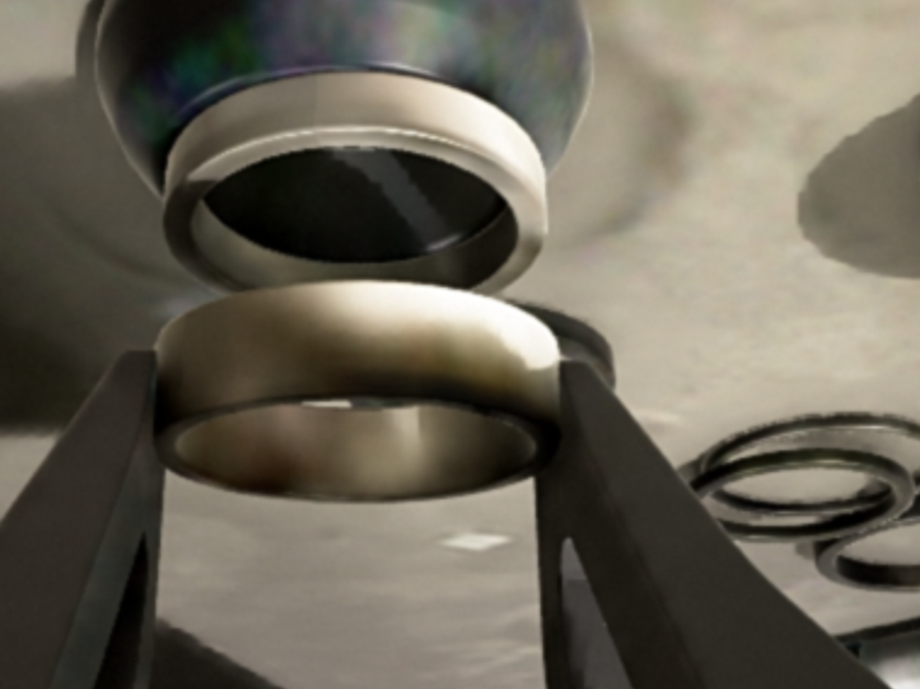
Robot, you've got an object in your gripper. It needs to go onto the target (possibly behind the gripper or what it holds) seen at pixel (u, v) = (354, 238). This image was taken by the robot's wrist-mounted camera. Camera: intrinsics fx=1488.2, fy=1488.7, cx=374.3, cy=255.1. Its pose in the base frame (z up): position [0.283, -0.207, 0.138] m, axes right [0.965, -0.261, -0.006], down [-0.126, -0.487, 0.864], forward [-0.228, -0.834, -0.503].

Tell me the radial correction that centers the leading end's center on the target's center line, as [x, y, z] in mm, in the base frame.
[-1.1, -2.6, 0.0]
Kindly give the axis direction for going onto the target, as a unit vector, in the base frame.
[0.00, 0.00, -1.00]
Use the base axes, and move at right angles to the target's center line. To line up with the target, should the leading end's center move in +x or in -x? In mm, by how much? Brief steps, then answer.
Move right ≈ -0.3 mm, along [0.96, -0.28, 0.00]
Move away from the camera ≈ 2.8 mm, along [-0.28, -0.96, 0.00]
x: -0.3 × 0.96 + 2.8 × -0.28 = -1.1 mm
Answer: 1.1 mm -x
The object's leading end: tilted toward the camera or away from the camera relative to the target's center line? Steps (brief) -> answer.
Leading end at x=356, y=354
10 mm back along its center line: x=356, y=468
If it were straight, that would be at x=355, y=463
The difference has a component of 5.7 px away from the camera
At about 4.62 px/mm, that's 5.7 / 4.62 = 1.2 mm
Its back end leans asin(1.2 / 10) = 7° that way, so its leading end points toward the camera
Answer: Toward
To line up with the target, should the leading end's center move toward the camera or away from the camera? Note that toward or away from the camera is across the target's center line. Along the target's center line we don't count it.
Away
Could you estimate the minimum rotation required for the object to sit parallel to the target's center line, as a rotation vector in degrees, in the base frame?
[-7, 2, 0]
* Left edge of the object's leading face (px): x=155, y=352
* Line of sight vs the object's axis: 71 degrees
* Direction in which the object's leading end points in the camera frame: [0.00, -0.92, 0.39]
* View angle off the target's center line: 59 degrees
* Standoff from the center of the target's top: 13.2 mm
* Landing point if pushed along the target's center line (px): x=358, y=222
